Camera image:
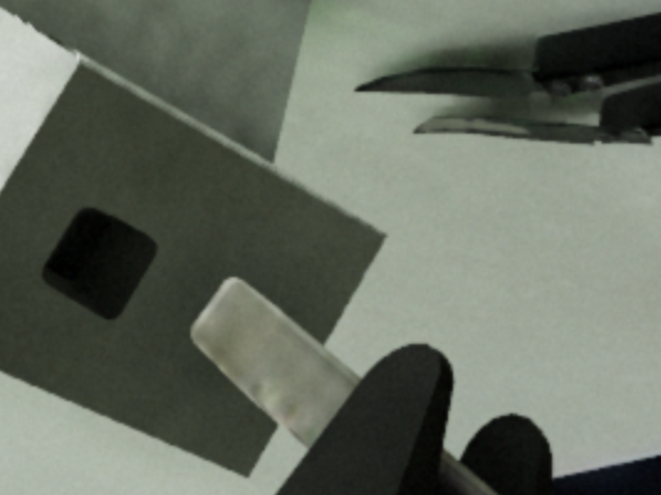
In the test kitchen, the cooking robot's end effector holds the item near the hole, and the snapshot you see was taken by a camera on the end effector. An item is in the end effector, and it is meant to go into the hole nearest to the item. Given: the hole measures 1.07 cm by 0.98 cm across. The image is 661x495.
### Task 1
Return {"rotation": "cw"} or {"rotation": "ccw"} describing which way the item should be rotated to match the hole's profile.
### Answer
{"rotation": "ccw"}
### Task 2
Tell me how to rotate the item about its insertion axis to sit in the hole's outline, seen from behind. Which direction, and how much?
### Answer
Counterclockwise, 7 degrees
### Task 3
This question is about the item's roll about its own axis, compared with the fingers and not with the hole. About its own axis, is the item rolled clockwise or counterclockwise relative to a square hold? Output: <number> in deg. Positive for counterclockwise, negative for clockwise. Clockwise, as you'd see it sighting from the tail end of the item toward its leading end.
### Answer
+1
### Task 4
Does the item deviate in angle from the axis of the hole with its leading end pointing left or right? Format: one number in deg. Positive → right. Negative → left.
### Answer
+1
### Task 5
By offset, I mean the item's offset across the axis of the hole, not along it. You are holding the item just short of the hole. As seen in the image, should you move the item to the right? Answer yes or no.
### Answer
No
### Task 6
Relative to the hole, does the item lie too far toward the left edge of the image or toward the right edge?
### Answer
It lies too far toward the right edge.
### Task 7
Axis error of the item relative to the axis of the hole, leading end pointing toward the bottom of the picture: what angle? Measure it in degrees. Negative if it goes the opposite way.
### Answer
0
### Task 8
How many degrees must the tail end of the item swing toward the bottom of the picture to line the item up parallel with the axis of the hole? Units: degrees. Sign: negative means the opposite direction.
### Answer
0
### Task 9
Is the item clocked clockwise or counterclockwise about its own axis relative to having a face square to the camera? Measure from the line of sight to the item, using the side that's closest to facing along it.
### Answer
counterclockwise
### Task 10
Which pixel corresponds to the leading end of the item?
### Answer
(216, 309)
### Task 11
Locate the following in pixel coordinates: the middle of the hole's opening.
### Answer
(99, 263)
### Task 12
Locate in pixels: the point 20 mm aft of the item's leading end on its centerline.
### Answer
(307, 388)
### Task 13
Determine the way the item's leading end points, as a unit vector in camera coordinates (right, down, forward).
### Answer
[-0.51, -0.17, 0.85]
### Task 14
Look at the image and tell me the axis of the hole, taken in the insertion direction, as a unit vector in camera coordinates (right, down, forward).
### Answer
[-0.52, -0.17, 0.84]
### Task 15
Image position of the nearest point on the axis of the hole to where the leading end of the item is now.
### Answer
(153, 313)
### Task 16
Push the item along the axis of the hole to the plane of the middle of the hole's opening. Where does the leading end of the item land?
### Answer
(159, 260)
